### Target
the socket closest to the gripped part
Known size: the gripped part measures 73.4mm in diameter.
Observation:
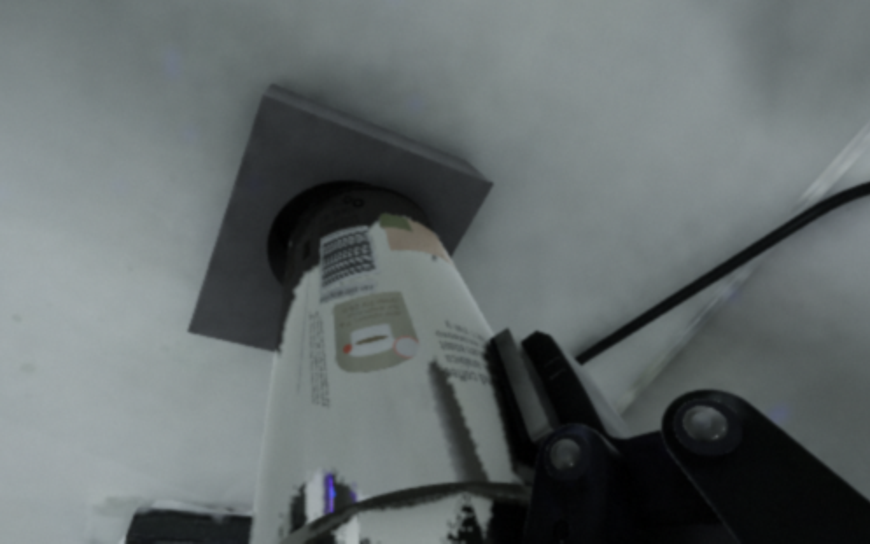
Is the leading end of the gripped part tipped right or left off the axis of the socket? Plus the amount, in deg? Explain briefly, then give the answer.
Leading end at (362, 253)
50 mm back along its center line: (376, 326)
If it were straight, that would be at (378, 325)
The difference has a component of 1.7 px left
At about 2.66 px/mm, that's 1.7 / 2.66 = 0.6 mm
Its back end leans asin(0.6 / 50) = 1° that way, so its leading end points right
Answer: 1° right

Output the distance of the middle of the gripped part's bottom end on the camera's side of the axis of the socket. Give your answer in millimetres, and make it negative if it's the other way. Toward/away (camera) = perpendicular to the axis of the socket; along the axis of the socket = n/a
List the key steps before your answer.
Leading end at (362, 253), socket at (343, 249)
Gap along the axis ≈ 1.5 mm
Pushed straight in, it lands at (362, 251)
Its miss has a component of 5.3 px farther from the camera
Scale that way ≈ 1.71 px/mm
Offset = 5.3 / 1.71 = 3.1 mm
Answer: -3.1
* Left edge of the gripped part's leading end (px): (289, 266)
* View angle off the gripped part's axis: 33°
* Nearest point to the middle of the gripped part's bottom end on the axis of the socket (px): (343, 251)
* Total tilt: 1°
